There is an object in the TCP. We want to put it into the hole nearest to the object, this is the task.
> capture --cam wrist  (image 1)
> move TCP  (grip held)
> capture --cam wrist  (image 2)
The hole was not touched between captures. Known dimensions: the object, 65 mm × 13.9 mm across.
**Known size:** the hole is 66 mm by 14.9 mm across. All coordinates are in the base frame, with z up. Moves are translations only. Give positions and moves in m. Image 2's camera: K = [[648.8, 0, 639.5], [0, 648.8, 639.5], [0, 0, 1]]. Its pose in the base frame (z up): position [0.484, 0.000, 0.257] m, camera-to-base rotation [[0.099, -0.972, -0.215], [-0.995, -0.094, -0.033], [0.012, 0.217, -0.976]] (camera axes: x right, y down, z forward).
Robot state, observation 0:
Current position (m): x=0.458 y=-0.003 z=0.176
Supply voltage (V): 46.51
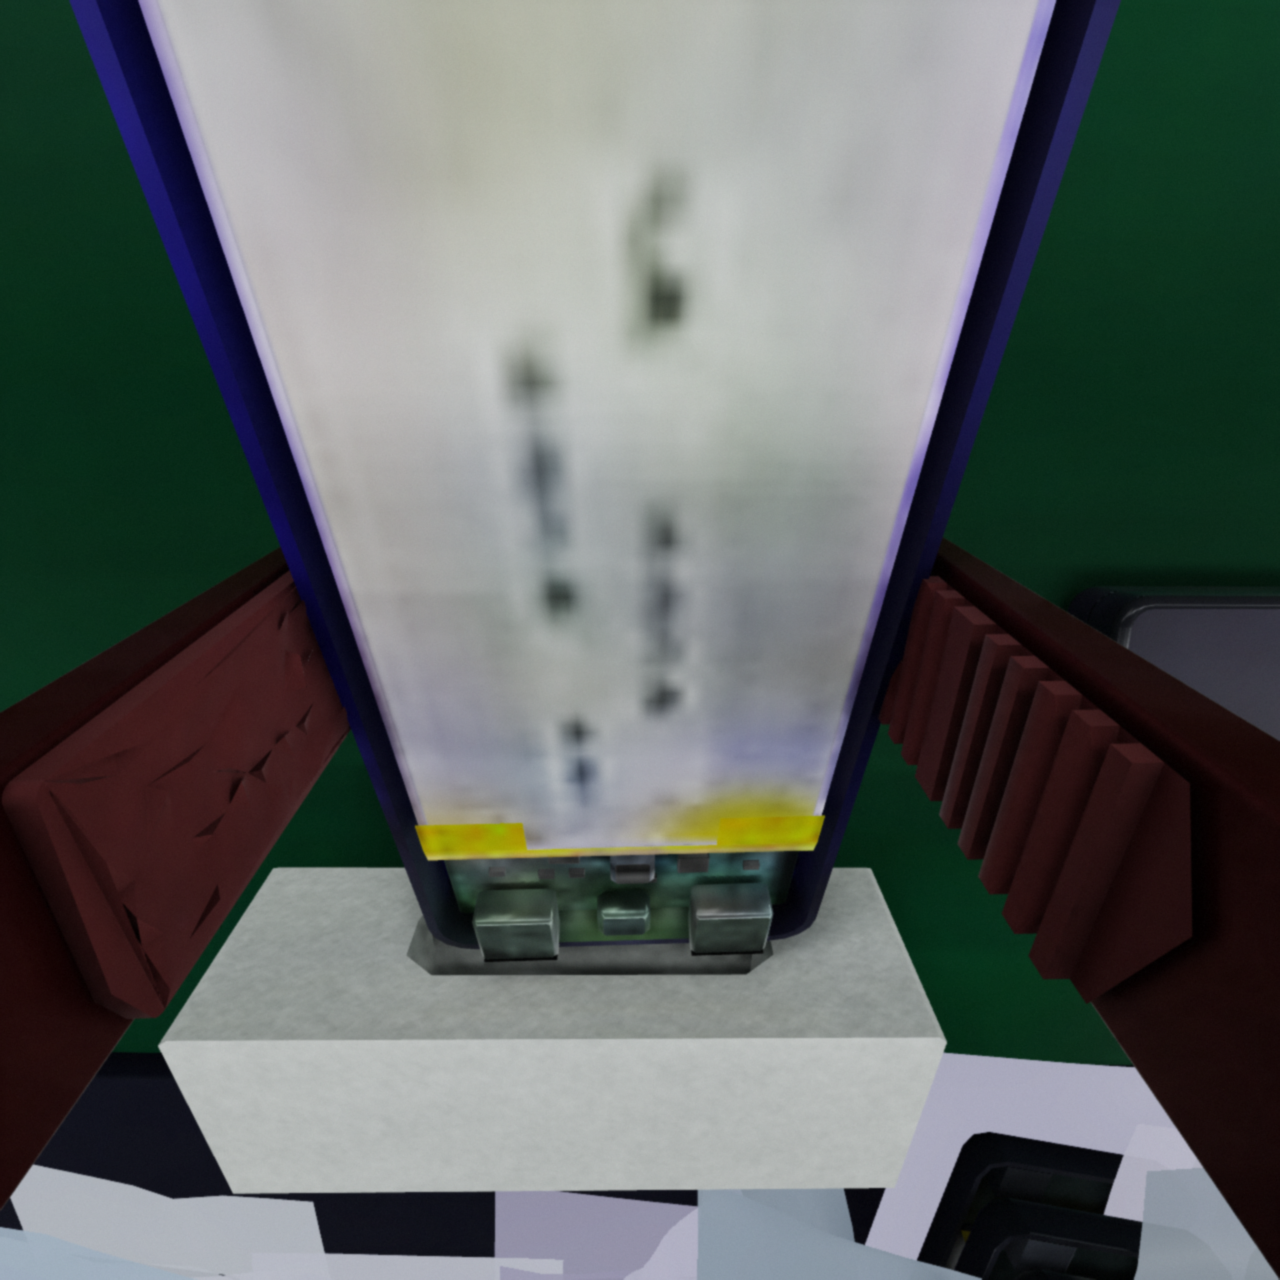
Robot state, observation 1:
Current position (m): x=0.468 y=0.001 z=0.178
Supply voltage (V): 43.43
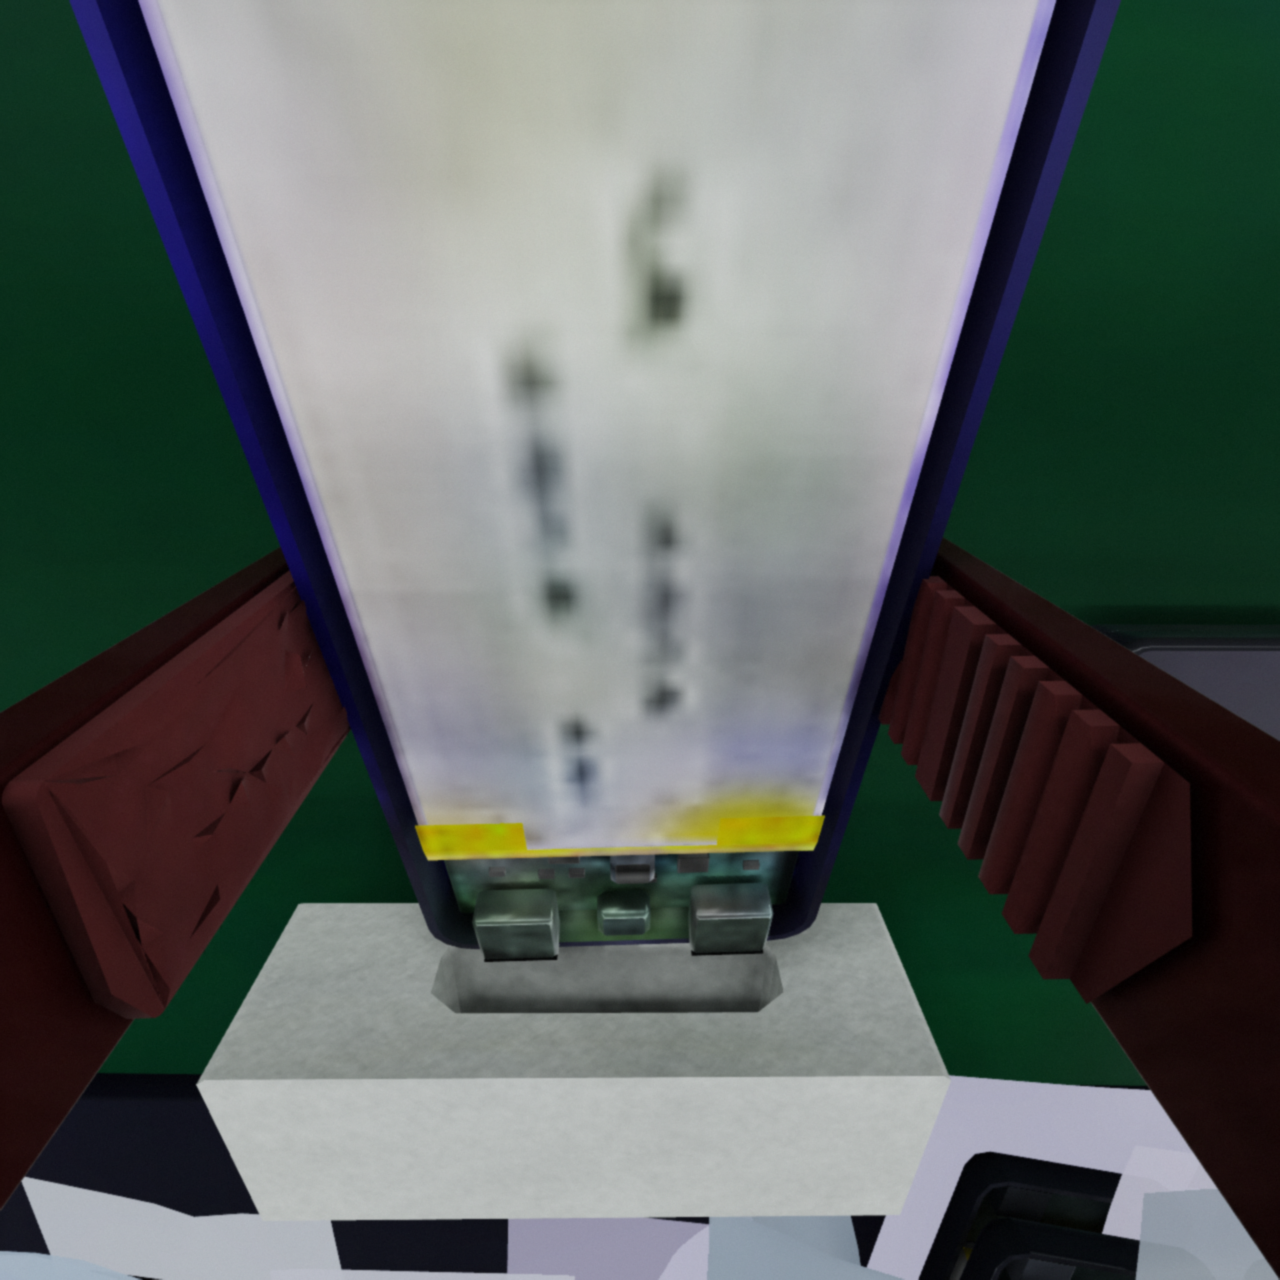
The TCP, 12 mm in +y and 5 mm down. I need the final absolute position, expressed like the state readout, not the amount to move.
x=0.468 y=0.013 z=0.173

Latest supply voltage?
43.43 V

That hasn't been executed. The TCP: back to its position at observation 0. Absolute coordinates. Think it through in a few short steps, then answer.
Now at x=0.468 y=0.001 z=0.178
Move by x=-0.010 y=-0.004 z=-0.002
x: 0.468 - 0.010 = 0.458
y: 0.001 - 0.004 = -0.003
z: 0.178 - 0.002 = 0.176
Answer: x=0.458 y=-0.003 z=0.176
